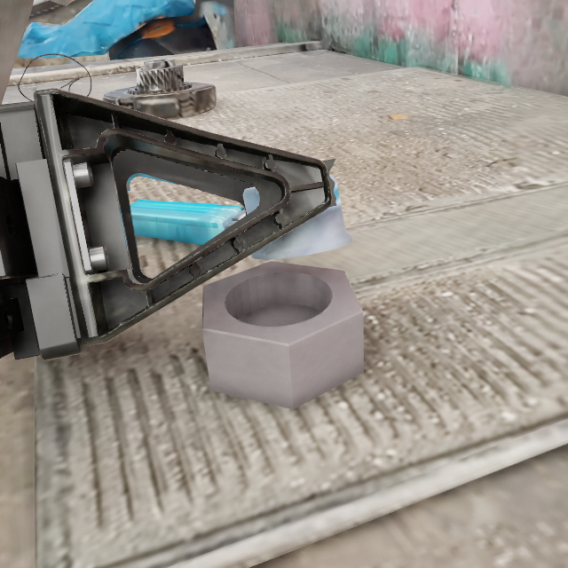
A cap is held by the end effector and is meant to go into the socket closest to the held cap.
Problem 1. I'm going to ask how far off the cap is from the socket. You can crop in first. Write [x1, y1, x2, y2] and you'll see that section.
[170, 120, 440, 390]
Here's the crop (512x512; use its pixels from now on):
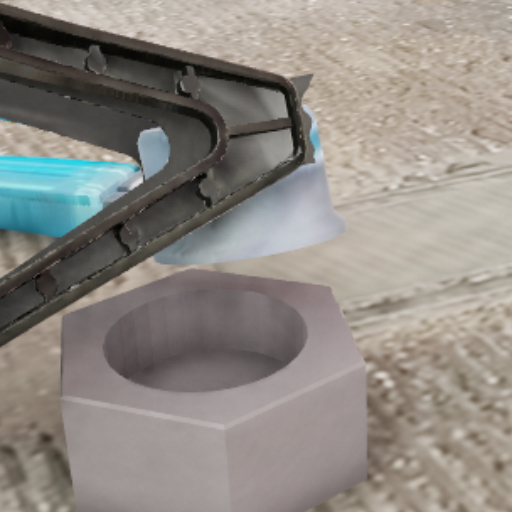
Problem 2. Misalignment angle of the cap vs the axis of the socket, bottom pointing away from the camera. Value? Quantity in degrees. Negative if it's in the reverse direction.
-16
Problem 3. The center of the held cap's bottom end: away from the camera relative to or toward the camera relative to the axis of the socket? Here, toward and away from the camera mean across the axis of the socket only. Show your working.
Bottom at [250, 243], socket at [205, 336]
Gap along the axis ≈ 13.6 mm
Pushed straight in, it lands at [254, 314]
Its miss has a component of 18.5 px away from the camera
Scale that way ≈ 2.75 px/mm
Offset = 18.5 / 2.75 = 6.7 mm
Answer: Away
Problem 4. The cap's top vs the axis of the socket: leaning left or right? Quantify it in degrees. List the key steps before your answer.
Bottom at [250, 243]
10 mm back along its center line: [241, 184]
If it were straight, that would be at [247, 187]
The difference has a component of 5.6 px left
At about 6.03 px/mm, that's 5.6 / 6.03 = 0.9 mm
Its top leans asin(0.9 / 10) = 5° that way, so its bottom points right
Answer: Left, 5°
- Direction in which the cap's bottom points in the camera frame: [0.16, 0.97, 0.19]
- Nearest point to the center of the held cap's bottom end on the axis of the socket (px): [199, 263]
